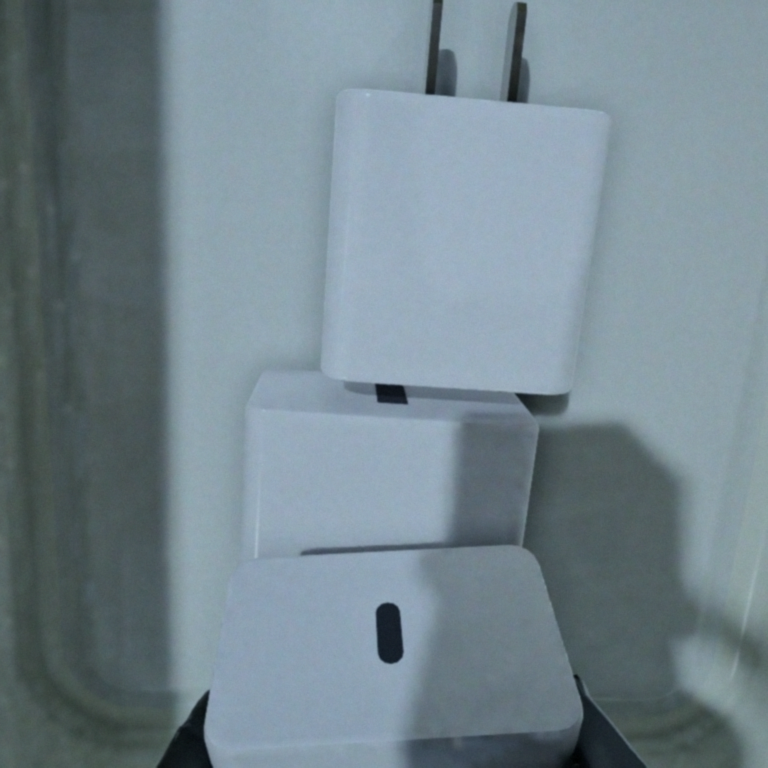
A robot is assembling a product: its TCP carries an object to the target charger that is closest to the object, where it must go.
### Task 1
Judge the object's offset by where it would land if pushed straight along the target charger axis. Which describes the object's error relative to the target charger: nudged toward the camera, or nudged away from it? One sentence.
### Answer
It's nudged away from the camera.

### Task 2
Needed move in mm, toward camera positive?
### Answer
3.8 mm

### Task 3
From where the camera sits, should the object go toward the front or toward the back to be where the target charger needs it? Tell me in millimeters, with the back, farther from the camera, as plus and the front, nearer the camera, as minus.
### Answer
-3.8 mm

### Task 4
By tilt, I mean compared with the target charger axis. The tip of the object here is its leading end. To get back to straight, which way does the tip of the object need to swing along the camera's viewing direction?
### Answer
Away from the camera

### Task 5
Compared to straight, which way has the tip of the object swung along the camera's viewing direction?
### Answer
Toward the camera

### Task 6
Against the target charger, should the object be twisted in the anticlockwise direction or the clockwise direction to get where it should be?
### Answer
clockwise

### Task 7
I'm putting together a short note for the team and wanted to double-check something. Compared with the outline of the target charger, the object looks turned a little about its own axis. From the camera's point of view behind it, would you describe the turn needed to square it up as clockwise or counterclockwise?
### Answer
Clockwise

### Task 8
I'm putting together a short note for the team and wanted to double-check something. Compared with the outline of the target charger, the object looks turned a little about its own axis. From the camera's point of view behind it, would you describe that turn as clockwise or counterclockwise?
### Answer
Counterclockwise
